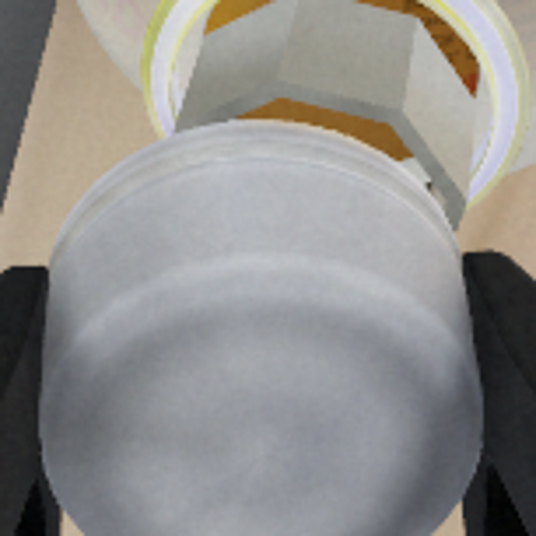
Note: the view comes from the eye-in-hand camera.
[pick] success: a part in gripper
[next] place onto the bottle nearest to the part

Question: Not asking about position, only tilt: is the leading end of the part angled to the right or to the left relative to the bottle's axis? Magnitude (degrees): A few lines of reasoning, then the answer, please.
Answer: Leading end at (255, 298)
10 mm back along its center line: (260, 390)
If it were straight, that would be at (231, 400)
The difference has a component of 25.9 px to the right
At about 15.07 px/mm, that's 25.9 / 15.07 = 1.7 mm
Its rear end leans asin(1.7 / 10) = 10° that way, so its leading end points to the left
Answer: 10 deg left
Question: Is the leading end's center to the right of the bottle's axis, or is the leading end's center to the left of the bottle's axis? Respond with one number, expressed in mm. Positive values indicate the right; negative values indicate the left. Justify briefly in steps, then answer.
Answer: Leading end at (255, 298), bottle at (308, 210)
Gap along the axis ≈ 9.5 mm
Pushed straight on, it lands at (275, 214)
Its miss has a component of 30.9 px to the left
Scale that way ≈ 13.24 px/mm
Offset = 30.9 / 13.24 = 2.3 mm
Answer: -2.3
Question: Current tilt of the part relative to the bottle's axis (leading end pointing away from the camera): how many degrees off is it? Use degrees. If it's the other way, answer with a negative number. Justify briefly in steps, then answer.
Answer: If it were straight, the part would be seen about 44° from end-on
It's seen about 37° from end-on
Its rear end leans 44 - 37 = 7° nearer to the camera, so its leading end points further from the camera
Answer: +7
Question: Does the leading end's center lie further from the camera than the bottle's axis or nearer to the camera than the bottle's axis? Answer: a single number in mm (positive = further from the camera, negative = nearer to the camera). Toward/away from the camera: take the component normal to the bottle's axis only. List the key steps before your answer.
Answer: Leading end at (255, 298), bottle at (308, 210)
Gap along the axis ≈ 9.5 mm
Pushed straight on, it lands at (275, 214)
Its miss has a component of 10.8 px further from the camera
Scale that way ≈ 10.09 px/mm
Offset = 10.8 / 10.09 = 1.1 mm
Answer: +1.1
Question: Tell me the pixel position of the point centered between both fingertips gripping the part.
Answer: (256, 326)
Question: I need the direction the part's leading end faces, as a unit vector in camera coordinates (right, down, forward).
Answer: [-0.03, -0.53, 0.85]
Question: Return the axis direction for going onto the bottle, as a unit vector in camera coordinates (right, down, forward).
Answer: [0.16, -0.60, 0.79]
